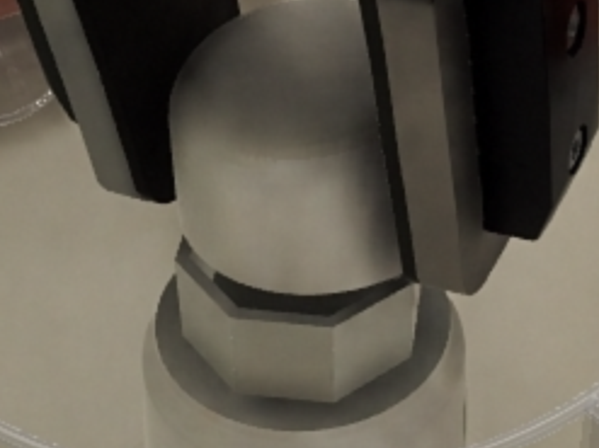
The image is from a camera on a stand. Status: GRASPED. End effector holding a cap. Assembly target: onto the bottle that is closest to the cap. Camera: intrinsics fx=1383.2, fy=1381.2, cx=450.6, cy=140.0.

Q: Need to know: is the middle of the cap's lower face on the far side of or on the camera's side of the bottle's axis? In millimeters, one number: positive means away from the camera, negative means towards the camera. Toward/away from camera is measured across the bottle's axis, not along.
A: 5

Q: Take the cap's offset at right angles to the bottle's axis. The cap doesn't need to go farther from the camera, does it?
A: No, it doesn't.

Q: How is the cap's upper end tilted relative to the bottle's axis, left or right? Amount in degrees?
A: left, 7°

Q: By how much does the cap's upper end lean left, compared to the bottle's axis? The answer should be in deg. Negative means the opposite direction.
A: 7

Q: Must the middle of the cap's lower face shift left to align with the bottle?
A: yes

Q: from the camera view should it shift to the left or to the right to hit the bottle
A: to the left

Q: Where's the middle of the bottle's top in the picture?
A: (302, 236)

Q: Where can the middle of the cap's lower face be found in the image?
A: (328, 182)

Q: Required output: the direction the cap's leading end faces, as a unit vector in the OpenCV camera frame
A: [0.07, 0.75, 0.66]

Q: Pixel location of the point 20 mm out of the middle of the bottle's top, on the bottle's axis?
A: (297, 83)

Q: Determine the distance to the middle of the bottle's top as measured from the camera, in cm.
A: 14.6 cm

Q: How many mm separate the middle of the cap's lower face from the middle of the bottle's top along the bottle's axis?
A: 3 mm

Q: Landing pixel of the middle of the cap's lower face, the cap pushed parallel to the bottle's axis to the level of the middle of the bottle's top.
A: (328, 201)
